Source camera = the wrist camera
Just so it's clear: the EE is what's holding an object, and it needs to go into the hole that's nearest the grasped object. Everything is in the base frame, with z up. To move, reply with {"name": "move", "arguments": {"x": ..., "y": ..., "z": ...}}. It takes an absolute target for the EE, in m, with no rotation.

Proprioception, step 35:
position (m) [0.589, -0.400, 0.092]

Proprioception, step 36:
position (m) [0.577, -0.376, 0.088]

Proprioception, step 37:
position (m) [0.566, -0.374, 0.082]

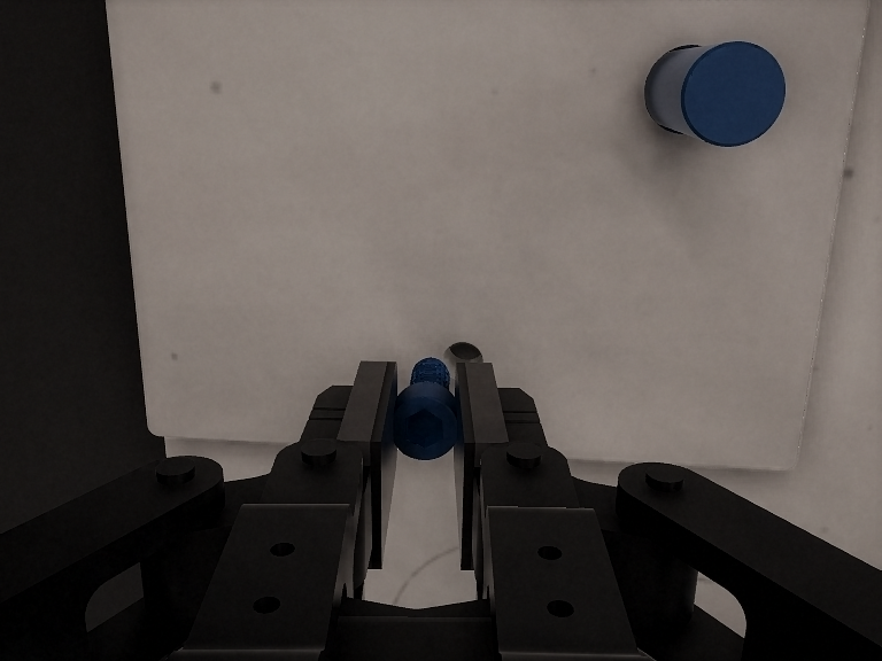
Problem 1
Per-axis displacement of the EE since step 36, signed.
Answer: [-0.011, 0.002, -0.006]
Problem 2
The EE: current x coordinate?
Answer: 0.566 m
